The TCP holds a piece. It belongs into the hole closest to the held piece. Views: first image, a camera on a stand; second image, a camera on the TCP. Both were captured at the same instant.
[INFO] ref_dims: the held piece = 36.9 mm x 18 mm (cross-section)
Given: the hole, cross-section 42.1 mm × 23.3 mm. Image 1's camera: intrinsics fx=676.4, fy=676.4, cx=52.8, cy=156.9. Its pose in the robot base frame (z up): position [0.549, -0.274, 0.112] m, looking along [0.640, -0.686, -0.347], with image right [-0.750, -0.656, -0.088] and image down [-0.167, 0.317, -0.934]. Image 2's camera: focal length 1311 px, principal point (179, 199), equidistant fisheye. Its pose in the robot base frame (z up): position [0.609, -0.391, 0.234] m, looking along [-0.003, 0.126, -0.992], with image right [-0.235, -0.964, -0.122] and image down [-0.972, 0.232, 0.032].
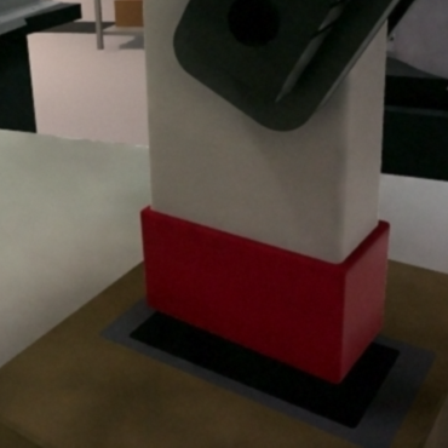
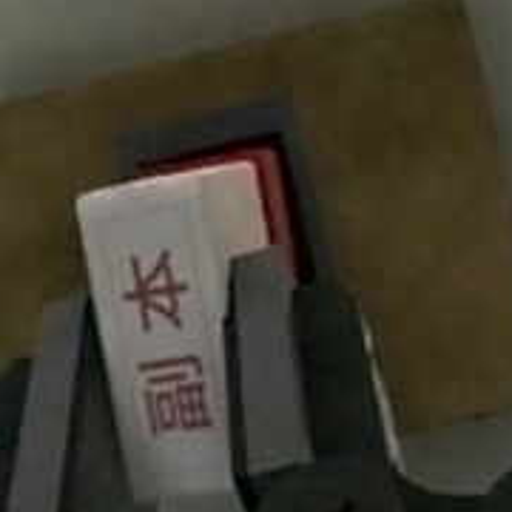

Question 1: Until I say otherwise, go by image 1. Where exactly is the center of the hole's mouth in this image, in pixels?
(258, 343)

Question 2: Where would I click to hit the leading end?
(257, 316)

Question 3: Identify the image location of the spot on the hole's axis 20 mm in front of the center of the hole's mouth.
(260, 246)

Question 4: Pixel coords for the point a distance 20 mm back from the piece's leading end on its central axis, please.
(257, 218)

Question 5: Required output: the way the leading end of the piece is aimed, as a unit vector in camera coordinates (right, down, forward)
[0.11, 0.92, 0.37]

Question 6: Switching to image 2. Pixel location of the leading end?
(237, 280)

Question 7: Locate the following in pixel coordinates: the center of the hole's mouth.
(239, 278)

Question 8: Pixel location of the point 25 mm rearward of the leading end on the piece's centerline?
(215, 300)

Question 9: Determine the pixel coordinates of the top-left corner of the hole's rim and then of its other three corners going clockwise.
(134, 163), (281, 127), (344, 393), (198, 426)

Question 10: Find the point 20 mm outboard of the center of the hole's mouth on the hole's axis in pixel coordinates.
(228, 292)

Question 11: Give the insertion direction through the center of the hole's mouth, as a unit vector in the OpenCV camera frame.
[0.12, -0.03, 0.99]

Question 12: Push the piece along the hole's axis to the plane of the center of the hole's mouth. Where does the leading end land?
(240, 277)

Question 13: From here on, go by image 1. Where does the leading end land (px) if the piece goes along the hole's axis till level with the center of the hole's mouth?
(257, 342)

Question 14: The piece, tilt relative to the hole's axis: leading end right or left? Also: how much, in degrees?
1° right

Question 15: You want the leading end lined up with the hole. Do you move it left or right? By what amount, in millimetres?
0 mm

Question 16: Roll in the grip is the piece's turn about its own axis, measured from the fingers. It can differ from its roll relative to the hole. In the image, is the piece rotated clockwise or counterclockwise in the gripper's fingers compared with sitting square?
clockwise

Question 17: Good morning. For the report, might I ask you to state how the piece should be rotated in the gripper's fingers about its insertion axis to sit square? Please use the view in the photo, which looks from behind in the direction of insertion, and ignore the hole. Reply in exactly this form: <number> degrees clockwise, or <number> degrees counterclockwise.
5 degrees counterclockwise

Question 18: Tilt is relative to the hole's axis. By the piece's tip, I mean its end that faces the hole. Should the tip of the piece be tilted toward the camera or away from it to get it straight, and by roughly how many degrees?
Toward the camera, 2°

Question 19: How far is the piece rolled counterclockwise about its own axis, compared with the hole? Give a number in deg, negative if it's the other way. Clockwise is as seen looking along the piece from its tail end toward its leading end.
-3
